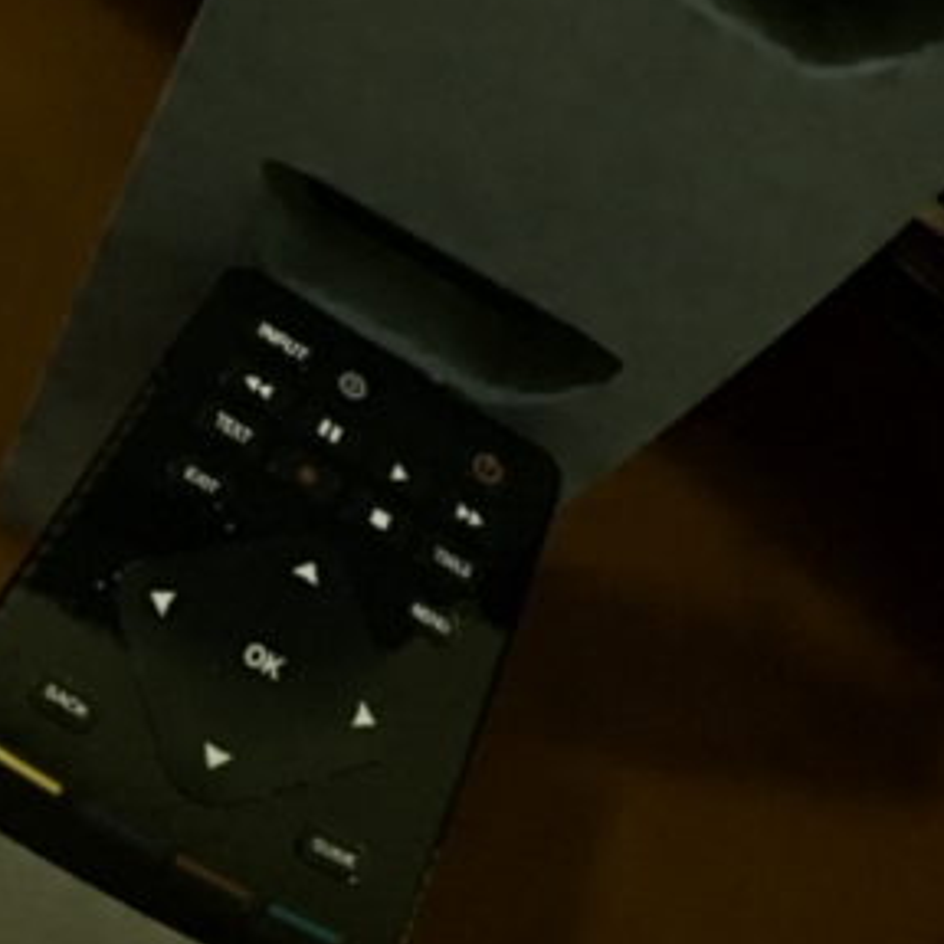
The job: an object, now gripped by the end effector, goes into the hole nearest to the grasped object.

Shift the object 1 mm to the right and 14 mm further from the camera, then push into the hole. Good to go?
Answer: Not yet. That move goes the wrong way. Swing the object's back end 3° to the right and 4° further from the camera, pivoting on its leading end. Shift the object 1 mm to the right and 14 mm nearer to the camera. Then push it straight in.
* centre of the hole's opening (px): [417, 304]
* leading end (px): [375, 394]
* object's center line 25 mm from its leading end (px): [311, 526]
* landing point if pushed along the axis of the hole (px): [389, 360]
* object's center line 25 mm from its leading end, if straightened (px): [317, 537]
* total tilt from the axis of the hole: 5°
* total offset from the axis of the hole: 14 mm
